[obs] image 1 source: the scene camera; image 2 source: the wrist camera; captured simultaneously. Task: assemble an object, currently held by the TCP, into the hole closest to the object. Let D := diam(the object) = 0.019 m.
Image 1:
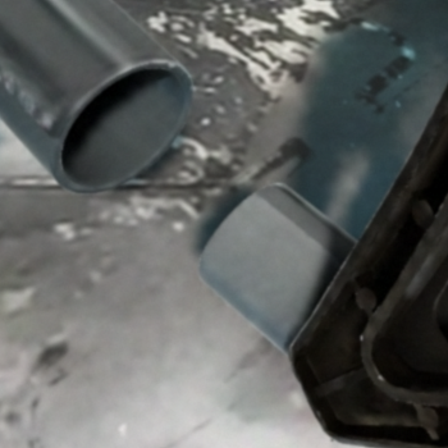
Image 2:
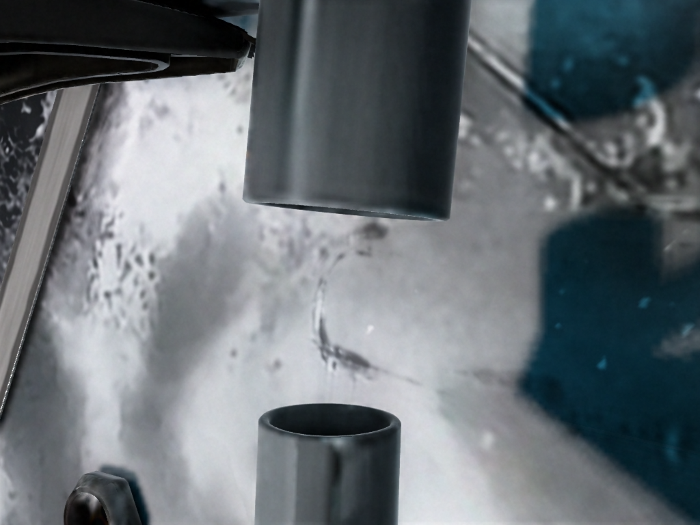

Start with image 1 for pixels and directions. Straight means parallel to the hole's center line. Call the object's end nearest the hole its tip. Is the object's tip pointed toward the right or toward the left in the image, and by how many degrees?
Toward the left, 5.4°
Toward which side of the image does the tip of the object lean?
Left
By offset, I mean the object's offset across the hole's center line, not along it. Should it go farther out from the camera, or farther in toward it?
Farther out from the camera, 0.6 mm.
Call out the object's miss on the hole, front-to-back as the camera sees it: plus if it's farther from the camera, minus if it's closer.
-0.6 mm
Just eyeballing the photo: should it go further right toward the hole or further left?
It should go further left.
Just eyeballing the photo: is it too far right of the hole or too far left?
It's too far right.
